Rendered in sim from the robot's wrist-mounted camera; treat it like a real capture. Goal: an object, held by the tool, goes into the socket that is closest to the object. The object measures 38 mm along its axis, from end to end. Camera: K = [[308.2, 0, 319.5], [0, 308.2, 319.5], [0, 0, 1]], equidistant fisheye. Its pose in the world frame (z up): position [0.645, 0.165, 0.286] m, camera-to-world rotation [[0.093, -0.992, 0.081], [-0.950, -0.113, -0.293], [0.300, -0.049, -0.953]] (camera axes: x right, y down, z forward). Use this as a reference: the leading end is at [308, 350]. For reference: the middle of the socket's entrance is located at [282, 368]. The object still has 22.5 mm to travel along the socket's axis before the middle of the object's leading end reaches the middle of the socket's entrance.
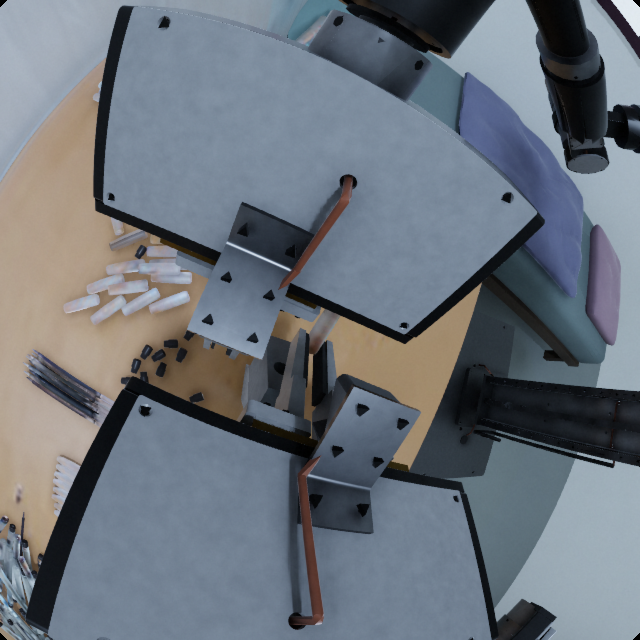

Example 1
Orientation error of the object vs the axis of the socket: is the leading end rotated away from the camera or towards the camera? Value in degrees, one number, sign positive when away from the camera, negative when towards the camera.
-7

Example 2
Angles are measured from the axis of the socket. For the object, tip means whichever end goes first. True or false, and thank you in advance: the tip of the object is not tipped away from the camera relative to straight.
True

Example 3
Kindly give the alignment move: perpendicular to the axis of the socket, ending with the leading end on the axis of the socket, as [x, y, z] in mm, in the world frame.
[3.6, 7.5, -1.9]

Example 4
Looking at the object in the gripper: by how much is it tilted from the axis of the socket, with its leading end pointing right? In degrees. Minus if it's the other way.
-1

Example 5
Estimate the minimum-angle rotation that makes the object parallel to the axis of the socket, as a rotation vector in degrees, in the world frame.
[-3, -6, 2]

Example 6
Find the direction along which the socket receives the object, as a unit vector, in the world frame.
[-0.79, 0.24, -0.57]
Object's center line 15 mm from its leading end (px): [320, 331]
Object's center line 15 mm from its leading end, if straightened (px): [319, 332]
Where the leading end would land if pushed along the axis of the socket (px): [293, 375]
